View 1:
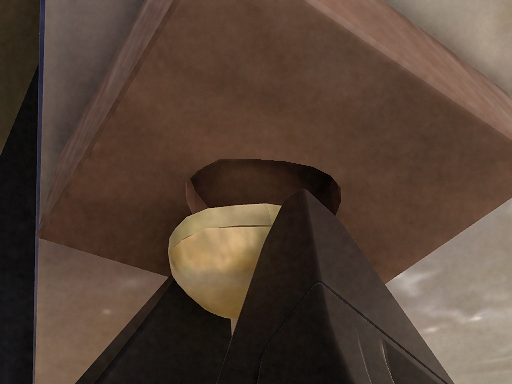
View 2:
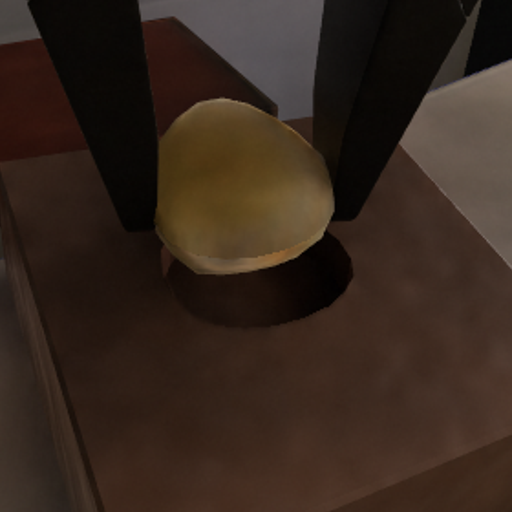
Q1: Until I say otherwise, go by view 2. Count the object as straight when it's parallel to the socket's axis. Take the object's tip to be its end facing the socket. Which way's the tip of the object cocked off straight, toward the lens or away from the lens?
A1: Away

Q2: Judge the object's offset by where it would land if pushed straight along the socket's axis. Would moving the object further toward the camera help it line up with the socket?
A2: Yes

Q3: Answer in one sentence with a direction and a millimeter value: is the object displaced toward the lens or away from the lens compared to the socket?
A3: It is displaced 1.5 mm away from the lens.

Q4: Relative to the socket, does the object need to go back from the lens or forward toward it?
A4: Forward toward the lens, 1.5 mm.

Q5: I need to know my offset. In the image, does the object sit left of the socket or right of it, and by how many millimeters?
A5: Left of it, 3.5 mm

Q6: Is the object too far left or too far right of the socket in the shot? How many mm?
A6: Left, 3.5 mm
